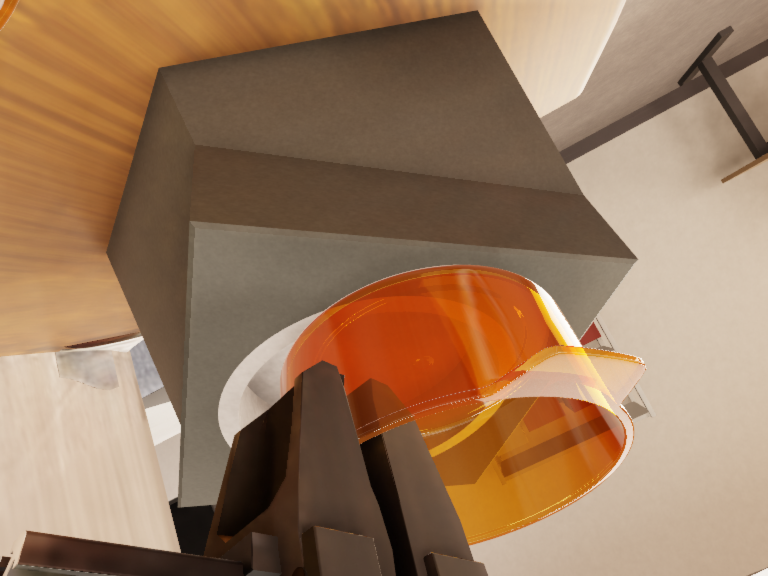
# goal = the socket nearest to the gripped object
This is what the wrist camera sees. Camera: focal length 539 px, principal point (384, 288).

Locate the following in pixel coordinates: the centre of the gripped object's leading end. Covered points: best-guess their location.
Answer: (422, 361)

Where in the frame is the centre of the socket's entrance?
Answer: (374, 404)

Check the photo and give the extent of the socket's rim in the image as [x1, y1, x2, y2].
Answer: [239, 311, 498, 472]

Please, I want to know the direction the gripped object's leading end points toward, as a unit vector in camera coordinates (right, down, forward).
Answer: [-0.19, -0.71, 0.68]

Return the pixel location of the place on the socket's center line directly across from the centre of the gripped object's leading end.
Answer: (376, 414)

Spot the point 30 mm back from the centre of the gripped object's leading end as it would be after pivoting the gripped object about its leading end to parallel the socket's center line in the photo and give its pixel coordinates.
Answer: (454, 455)

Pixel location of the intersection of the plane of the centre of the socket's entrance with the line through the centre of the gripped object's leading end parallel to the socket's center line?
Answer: (418, 351)

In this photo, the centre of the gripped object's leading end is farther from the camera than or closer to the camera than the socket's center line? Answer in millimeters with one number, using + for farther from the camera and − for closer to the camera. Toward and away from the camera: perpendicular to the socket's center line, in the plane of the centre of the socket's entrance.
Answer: -19.5

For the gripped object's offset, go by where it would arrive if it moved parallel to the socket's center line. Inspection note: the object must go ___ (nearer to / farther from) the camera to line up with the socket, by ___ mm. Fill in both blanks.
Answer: Farther from, 19.5 mm

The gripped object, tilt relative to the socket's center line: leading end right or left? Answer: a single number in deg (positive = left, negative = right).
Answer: -2

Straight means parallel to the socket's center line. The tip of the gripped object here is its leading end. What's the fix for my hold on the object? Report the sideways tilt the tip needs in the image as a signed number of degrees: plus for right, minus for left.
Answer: -2°

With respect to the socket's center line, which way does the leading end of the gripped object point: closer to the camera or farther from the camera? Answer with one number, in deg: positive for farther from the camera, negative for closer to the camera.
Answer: -2
